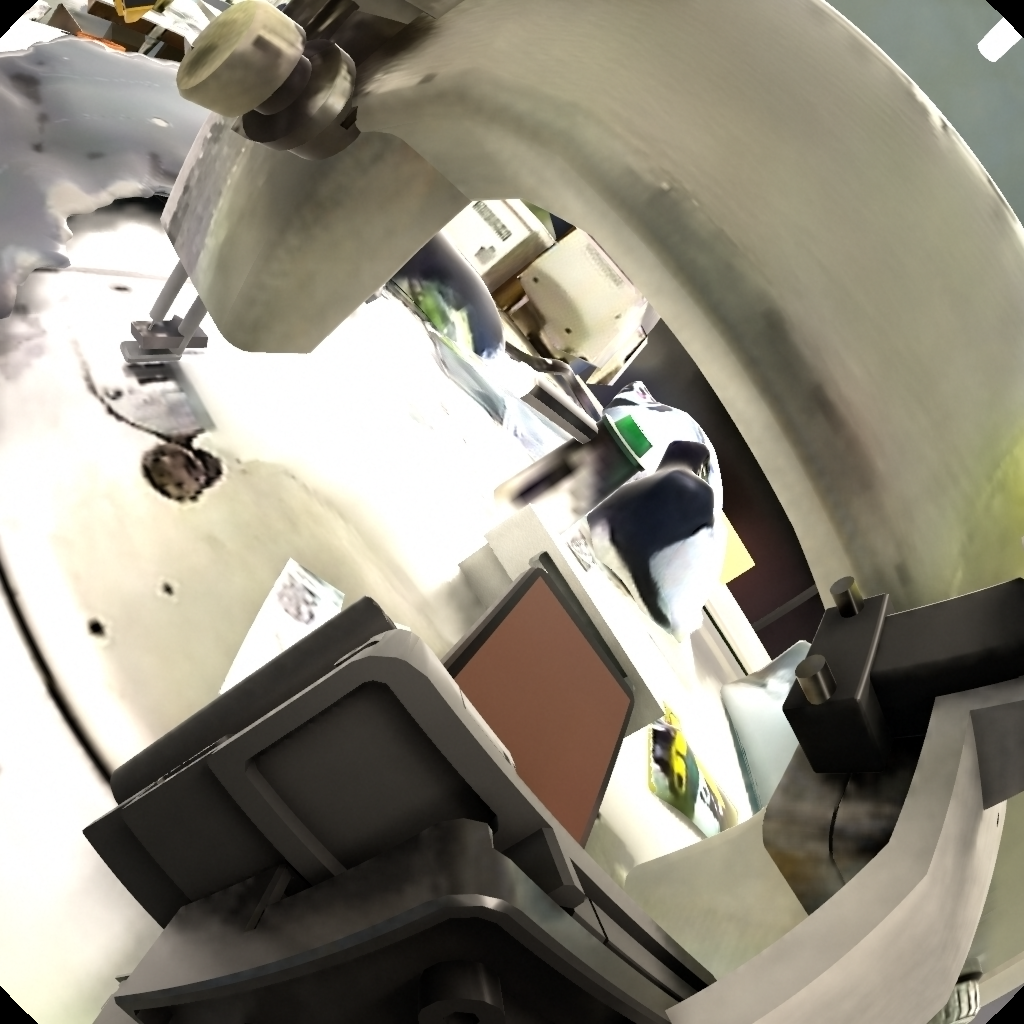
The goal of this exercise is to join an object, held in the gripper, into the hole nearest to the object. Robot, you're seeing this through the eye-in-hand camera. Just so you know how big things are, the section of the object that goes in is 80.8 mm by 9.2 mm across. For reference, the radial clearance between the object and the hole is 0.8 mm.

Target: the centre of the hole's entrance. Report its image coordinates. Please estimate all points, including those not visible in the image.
(582, 627)

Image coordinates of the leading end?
(584, 635)

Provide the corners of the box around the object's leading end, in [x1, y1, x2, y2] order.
[529, 565, 635, 697]

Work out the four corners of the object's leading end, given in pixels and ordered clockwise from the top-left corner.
(529, 574), (544, 565), (635, 691), (619, 697)

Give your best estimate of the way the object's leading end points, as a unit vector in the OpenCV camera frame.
[0.39, -0.31, 0.87]

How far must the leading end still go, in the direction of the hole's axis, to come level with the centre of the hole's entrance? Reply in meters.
Can't tell exactly from nearly end-on: roughly 0.0010 to 0.0250 m. A side view would help.

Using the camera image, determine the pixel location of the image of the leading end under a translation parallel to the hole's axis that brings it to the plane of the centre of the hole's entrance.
(586, 629)

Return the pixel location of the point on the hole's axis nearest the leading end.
(580, 633)

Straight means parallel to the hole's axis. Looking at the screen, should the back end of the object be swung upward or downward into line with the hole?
upward

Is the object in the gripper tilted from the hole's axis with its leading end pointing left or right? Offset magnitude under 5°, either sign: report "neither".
Right

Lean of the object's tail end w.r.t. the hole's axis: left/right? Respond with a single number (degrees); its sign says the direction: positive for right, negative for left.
-12

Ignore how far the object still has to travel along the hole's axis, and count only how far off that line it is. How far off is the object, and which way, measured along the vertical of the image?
1.0 mm toward the bottom

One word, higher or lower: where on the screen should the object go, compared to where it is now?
higher
